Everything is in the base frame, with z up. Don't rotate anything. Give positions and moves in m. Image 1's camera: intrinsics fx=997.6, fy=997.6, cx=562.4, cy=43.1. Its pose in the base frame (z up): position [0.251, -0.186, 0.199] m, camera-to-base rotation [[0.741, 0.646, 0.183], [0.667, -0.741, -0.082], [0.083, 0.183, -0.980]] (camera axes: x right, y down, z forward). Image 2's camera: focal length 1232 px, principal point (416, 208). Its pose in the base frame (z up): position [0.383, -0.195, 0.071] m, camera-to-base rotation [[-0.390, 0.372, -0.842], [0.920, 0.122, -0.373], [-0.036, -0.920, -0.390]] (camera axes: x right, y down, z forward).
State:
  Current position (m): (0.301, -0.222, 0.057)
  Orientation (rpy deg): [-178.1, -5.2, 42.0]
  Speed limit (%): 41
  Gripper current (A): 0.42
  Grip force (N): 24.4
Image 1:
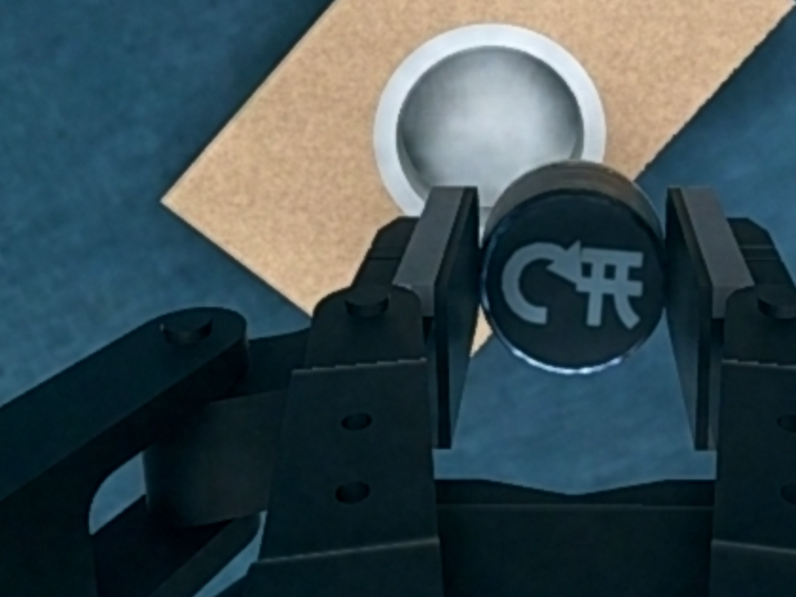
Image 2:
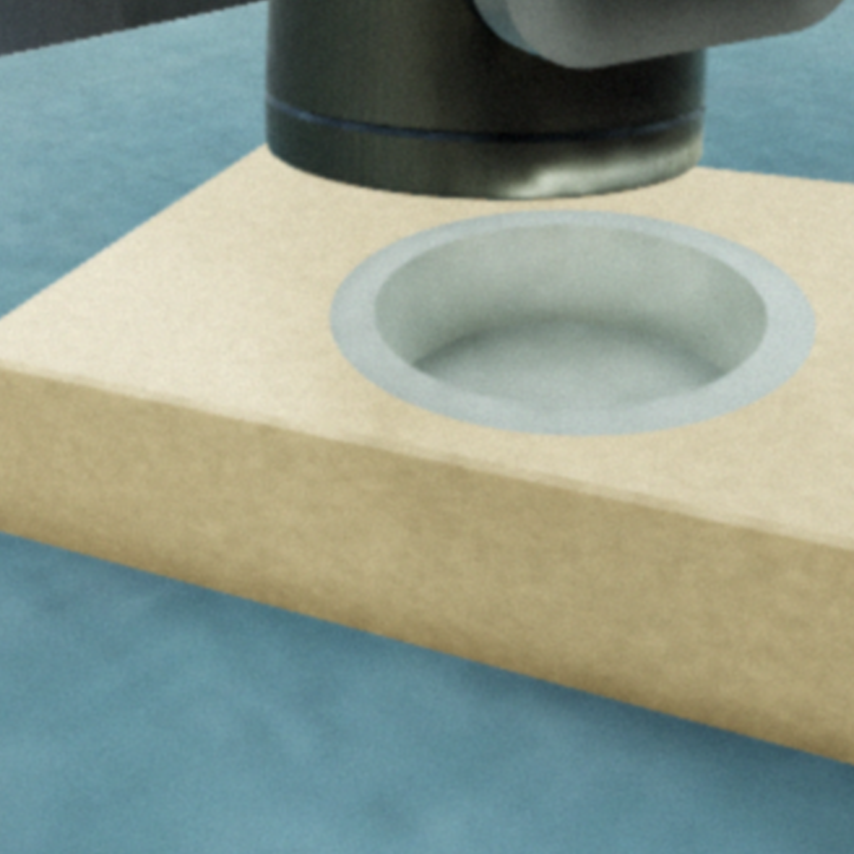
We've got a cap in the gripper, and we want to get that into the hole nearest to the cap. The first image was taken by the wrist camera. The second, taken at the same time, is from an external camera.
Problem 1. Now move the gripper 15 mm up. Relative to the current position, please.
(0.000, 0.000, 0.015)
